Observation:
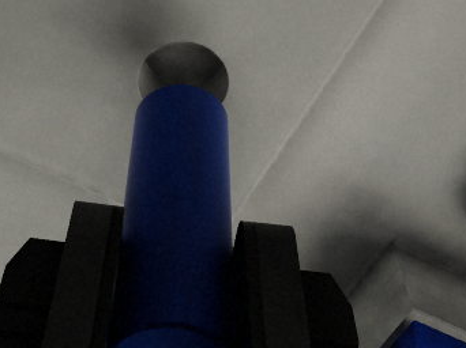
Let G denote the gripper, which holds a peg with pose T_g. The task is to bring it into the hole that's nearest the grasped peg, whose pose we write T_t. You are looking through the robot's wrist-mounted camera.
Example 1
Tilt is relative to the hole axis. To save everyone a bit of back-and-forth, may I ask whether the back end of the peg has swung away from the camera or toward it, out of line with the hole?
Away
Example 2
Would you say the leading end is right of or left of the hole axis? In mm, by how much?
right, 0.2 mm
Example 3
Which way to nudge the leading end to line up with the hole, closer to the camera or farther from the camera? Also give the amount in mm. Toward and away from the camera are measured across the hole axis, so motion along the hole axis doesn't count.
closer, 0.2 mm
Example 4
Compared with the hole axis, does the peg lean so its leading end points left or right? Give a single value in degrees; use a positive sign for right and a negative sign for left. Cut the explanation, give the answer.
-0.8
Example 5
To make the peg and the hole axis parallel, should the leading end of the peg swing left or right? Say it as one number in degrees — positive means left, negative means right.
-0.8
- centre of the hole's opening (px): (182, 82)
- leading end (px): (181, 121)
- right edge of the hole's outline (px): (228, 85)
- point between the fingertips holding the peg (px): (172, 301)
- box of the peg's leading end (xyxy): [135, 82, 228, 157]
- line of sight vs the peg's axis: 37.6°
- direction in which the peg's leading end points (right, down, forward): [0.06, -0.51, 0.86]
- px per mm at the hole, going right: 5.4
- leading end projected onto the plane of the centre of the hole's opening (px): (183, 83)
